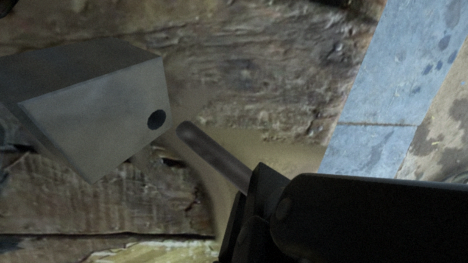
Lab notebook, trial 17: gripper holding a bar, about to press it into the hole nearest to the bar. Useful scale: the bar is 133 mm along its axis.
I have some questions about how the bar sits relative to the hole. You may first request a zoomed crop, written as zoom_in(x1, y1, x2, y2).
zoom_in(130, 70, 260, 200)
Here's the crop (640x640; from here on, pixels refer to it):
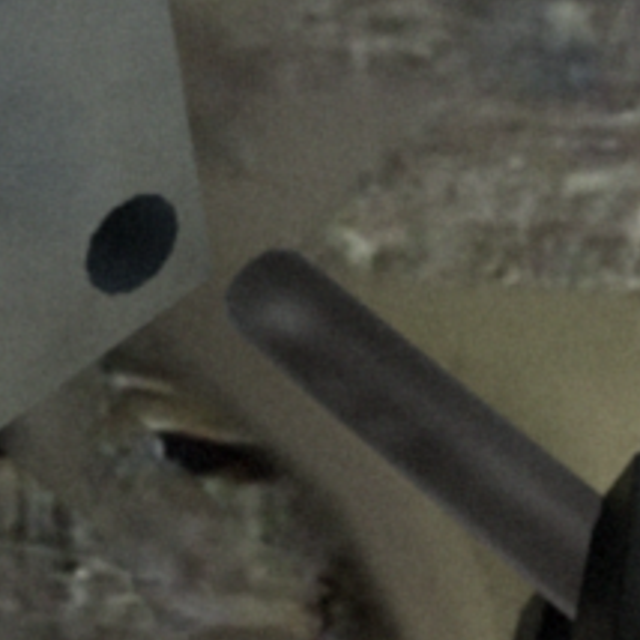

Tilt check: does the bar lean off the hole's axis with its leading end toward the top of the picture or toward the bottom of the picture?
Up

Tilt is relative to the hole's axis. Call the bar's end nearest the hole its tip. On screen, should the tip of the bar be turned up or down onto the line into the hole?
down

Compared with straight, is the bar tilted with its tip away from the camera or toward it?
It's tilted with its tip toward the camera.

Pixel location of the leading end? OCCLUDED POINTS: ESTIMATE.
[246, 275]

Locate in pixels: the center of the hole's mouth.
[134, 244]

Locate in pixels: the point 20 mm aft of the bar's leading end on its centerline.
[369, 374]

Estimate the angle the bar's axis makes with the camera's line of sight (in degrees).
61

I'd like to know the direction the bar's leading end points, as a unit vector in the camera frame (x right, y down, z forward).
[-0.79, -0.57, 0.23]

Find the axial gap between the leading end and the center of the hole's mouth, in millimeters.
16

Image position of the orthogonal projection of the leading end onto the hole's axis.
[230, 297]

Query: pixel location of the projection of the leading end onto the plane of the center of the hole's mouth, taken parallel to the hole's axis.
[150, 224]
